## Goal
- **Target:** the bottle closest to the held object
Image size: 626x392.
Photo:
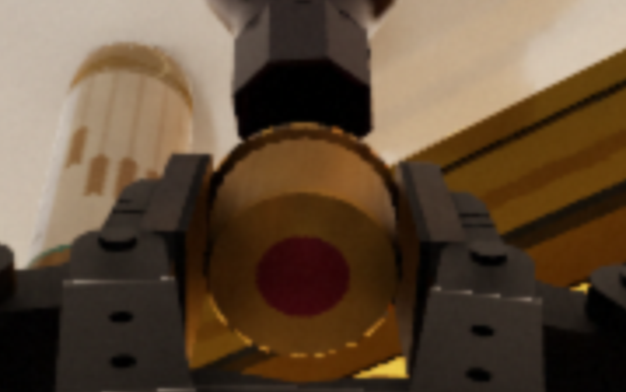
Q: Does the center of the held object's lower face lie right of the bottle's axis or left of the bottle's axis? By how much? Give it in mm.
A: Left, 0.1 mm
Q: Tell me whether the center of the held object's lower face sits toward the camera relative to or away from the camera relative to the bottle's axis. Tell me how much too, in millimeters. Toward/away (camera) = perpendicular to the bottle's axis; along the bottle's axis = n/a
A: Away, 3.9 mm
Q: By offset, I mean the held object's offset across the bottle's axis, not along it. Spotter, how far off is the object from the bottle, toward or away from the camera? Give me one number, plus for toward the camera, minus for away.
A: -3.9 mm
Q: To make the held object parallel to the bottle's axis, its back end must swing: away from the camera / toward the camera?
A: Away
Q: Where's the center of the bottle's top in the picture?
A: (303, 114)
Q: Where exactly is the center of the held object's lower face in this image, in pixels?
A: (302, 215)
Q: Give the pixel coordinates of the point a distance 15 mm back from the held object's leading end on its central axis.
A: (302, 260)
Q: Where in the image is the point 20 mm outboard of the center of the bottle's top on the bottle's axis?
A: (303, 195)
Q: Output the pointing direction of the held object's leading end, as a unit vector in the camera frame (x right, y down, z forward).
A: [0.00, -0.45, 0.89]
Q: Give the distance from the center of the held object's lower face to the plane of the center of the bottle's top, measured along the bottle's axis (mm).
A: 20.9 mm
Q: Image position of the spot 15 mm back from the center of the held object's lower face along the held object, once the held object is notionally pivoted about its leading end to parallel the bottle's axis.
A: (302, 285)
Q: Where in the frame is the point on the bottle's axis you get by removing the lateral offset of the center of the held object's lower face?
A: (303, 199)
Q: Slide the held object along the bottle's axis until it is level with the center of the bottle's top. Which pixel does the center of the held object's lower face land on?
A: (302, 130)
